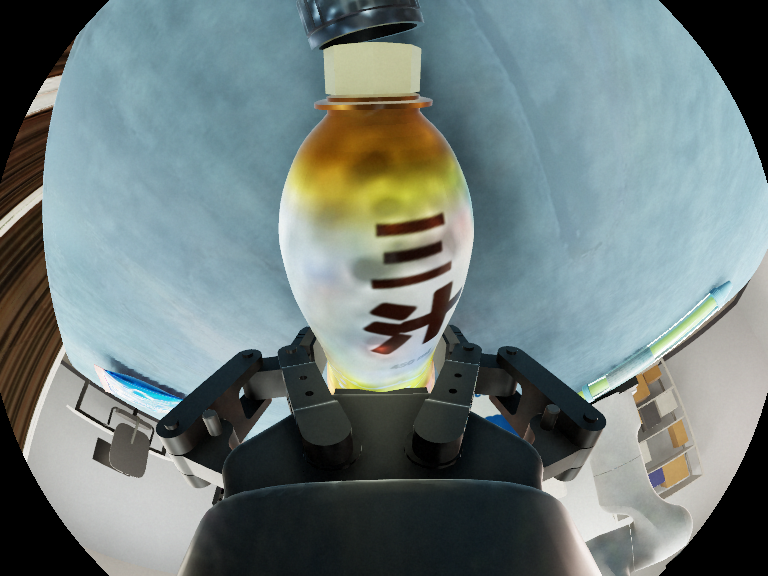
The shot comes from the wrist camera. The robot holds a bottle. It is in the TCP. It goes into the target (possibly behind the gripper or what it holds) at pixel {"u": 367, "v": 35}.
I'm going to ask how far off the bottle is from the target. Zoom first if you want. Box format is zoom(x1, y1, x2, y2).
zoom(180, 0, 540, 360)
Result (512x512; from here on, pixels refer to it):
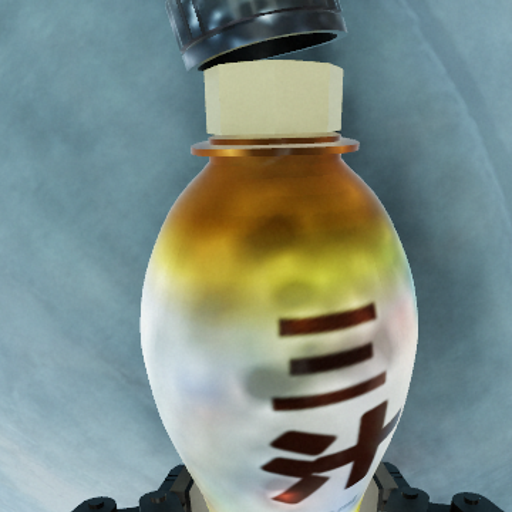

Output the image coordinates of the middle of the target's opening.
(267, 50)

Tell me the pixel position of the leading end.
(273, 66)

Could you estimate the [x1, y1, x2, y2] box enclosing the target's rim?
[198, 32, 337, 70]

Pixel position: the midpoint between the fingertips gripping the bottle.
(283, 476)

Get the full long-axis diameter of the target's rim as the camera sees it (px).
143 px

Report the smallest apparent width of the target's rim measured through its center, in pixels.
17 px

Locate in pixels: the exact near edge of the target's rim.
(264, 40)

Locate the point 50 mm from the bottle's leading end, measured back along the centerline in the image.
(278, 292)

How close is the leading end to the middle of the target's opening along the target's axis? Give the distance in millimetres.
3.8 mm

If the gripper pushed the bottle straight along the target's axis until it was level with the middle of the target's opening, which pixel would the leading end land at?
(268, 48)

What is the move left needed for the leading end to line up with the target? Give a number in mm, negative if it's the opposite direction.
0.3

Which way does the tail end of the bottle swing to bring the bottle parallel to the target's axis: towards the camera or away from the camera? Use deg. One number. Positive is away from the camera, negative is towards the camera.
1

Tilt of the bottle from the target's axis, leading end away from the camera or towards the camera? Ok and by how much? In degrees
Away, 1 degree

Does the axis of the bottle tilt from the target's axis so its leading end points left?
No

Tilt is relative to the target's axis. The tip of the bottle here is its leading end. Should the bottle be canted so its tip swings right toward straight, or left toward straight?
Left

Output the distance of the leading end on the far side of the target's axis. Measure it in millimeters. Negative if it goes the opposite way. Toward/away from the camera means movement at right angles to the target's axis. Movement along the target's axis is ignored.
-2.2

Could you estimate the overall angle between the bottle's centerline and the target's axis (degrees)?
14 degrees
